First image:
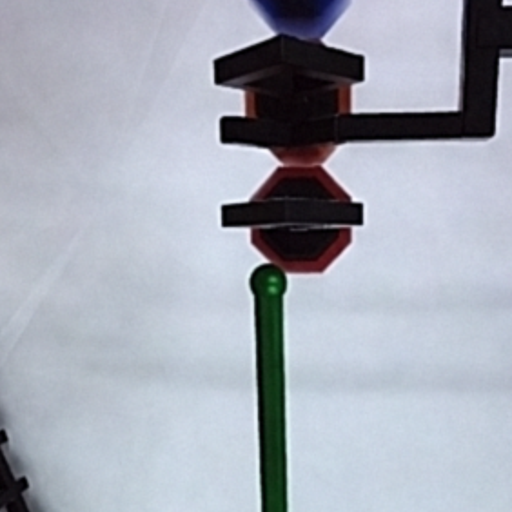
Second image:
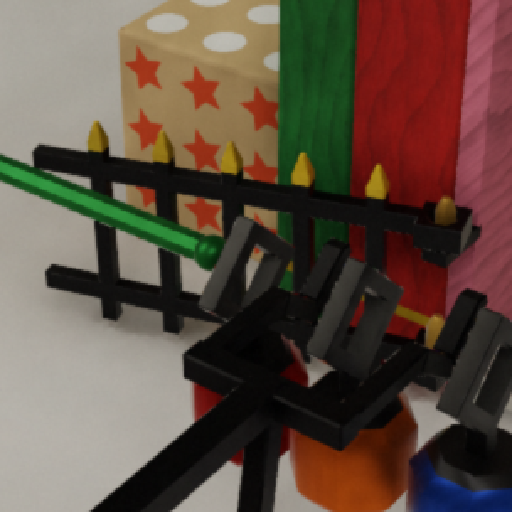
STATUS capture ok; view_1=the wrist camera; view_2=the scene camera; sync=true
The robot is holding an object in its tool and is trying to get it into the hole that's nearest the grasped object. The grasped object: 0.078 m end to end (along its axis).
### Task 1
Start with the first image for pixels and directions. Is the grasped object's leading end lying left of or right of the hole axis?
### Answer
left
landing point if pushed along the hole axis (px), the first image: x=262, y=86
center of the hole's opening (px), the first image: x=289, y=83
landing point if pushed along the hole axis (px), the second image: x=361, y=313
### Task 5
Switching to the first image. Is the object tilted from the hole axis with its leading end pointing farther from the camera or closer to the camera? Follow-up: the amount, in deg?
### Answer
0.3° closer
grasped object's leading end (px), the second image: x=227, y=259
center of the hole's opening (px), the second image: x=346, y=316
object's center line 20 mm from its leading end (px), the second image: x=120, y=216
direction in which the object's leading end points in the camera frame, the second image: [0.70, 0.30, -0.65]
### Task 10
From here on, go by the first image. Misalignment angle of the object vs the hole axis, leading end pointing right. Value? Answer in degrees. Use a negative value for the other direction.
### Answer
+0.3
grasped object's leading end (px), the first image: x=267, y=263
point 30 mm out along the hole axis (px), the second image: x=166, y=243
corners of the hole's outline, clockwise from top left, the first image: x=241, y=84, x=285, y=70, x=336, y=82, x=292, y=94
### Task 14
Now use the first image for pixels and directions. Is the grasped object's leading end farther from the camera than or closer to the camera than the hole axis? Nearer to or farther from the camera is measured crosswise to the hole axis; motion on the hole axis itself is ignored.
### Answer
farther
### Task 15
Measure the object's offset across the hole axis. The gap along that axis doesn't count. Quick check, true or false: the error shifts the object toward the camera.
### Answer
False
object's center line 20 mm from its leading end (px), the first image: x=271, y=404
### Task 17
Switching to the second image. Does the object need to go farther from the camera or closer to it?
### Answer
Closer to the camera, by 4 mm.
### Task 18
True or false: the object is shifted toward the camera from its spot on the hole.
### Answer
False
